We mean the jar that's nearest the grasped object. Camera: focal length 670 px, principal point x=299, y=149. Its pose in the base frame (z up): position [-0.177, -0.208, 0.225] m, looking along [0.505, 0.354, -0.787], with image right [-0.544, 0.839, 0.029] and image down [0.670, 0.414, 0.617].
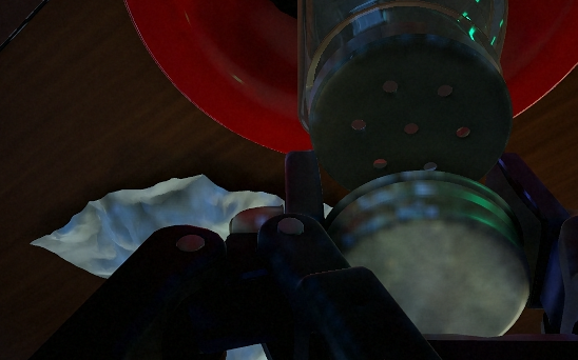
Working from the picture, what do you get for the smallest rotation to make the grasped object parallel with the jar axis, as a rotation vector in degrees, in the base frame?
[-2, 1, 0]
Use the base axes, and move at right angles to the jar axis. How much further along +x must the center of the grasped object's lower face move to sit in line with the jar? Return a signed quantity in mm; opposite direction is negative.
-22.5
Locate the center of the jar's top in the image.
x=411, y=130
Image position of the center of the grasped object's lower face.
x=419, y=253
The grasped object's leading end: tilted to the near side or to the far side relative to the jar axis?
far side
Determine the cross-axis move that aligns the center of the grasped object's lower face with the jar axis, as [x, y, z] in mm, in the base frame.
[-22.5, -19.2, 0.0]
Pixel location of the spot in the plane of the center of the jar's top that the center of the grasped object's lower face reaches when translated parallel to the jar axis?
x=414, y=234
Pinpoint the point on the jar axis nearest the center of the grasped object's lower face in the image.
x=415, y=148
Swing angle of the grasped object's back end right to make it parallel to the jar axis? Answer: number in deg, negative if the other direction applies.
1
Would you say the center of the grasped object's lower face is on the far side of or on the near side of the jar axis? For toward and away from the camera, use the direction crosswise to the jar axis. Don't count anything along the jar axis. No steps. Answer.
far side
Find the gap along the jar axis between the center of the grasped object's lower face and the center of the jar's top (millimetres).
5.7
